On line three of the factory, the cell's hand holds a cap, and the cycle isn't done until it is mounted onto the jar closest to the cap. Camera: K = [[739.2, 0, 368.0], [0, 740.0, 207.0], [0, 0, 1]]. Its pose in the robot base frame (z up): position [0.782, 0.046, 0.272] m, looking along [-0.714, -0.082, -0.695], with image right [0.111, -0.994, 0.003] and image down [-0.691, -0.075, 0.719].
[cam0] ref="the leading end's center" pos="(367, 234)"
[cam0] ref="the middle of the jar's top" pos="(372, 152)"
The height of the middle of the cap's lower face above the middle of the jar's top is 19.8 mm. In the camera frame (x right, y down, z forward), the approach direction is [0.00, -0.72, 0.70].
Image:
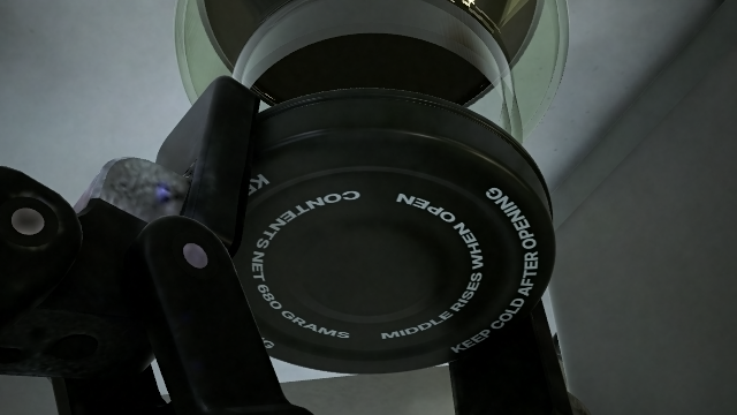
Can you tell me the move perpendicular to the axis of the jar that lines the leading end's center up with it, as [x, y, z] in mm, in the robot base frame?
[2.8, -0.7, 0.0]
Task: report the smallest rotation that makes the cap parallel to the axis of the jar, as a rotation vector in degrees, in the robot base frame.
[0, -1, 0]
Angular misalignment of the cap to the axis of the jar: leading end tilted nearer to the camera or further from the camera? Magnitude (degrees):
1° further
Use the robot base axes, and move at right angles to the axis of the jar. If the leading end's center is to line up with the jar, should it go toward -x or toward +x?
+x
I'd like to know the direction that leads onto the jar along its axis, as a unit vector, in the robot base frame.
[0.00, 0.00, -1.00]
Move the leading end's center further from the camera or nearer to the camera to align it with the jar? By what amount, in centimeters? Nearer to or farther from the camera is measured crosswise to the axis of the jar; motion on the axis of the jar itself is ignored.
0.27 cm nearer
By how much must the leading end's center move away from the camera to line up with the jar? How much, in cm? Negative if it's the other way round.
-0.27
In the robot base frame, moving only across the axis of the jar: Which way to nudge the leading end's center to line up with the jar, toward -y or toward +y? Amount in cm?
0.07 cm -y
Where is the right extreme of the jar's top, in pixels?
(522, 151)
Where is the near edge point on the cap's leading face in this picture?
(366, 86)
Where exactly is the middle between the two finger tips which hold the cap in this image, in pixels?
(364, 191)
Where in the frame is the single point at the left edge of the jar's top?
(221, 153)
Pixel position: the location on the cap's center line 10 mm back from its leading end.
(367, 276)
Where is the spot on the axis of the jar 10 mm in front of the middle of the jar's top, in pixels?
(372, 187)
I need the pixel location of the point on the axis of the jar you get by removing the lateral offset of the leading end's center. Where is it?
(372, 224)
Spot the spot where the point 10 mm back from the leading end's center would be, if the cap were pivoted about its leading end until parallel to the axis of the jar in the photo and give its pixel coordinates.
(367, 277)
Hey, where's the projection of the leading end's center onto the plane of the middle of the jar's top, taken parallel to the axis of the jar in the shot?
(367, 162)
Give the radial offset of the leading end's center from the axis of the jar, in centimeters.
0.29
